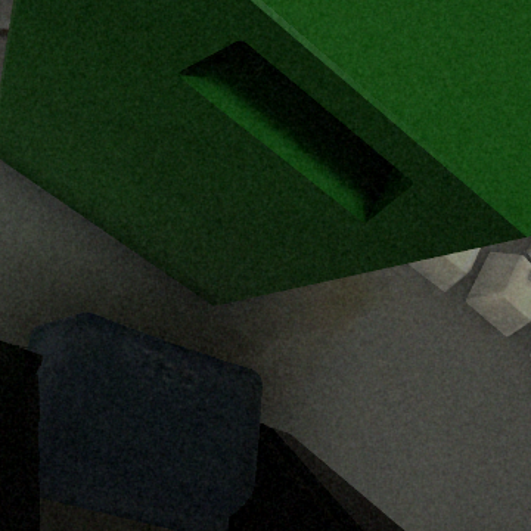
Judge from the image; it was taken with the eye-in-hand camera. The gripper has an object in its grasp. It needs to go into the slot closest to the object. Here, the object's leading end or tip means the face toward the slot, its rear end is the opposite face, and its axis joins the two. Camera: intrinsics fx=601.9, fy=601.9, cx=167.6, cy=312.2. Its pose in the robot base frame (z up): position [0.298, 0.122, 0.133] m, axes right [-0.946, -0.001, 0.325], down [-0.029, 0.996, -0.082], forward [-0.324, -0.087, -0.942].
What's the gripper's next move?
Tilt the object's rear end 18° left and 15° away from the camera, pivoting on its leading end. Shift the object 1.7 mm right and 6.4 mm toward the camera. Then slide it straight in.
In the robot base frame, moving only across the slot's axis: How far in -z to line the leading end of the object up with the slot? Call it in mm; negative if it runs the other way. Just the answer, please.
-6.6
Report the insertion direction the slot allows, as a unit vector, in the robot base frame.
[-0.52, -0.86, 0.00]
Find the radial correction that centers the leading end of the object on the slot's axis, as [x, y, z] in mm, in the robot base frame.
[0.1, 0.0, 6.6]
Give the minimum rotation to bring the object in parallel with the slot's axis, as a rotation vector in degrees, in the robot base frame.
[-16, 10, -14]
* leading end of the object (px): [160, 349]
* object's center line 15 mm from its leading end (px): [136, 480]
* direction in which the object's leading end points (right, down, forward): [0.16, -0.87, 0.47]
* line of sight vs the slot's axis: 56°
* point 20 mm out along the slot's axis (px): [219, 277]
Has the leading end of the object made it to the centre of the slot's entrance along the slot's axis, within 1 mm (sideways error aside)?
no
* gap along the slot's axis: 28.7 mm
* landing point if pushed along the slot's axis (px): [273, 154]
